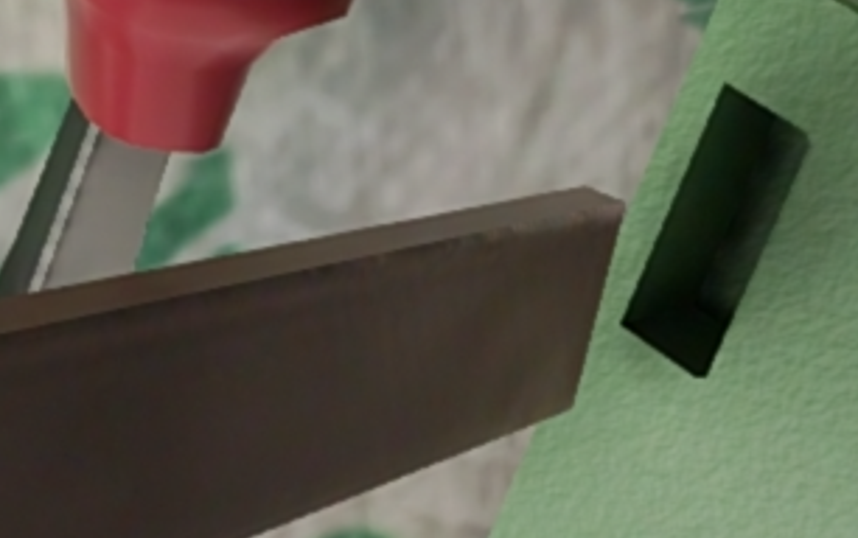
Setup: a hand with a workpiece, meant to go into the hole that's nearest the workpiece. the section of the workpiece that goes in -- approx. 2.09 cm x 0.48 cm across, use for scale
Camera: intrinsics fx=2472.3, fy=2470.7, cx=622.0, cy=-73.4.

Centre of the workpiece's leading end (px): (580,299)
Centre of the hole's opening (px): (714,233)
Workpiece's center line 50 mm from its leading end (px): (262,397)
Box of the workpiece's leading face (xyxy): [530, 184, 631, 413]
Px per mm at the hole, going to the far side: 9.0
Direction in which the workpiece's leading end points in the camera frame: [0.46, -0.01, 0.89]
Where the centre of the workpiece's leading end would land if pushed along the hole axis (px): (650,283)

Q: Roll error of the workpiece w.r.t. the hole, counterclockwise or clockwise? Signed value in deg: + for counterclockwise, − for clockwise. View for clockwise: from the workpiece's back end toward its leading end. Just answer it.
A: 10

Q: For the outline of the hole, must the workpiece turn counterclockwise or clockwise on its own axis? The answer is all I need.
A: Clockwise

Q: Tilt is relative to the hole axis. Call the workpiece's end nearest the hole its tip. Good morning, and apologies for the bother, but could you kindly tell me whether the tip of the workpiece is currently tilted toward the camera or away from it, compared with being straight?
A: Away

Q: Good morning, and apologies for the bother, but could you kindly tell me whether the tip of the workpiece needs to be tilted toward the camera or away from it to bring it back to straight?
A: Toward

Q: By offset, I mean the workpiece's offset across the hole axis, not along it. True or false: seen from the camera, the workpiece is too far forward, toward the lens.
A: False
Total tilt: 6 degrees
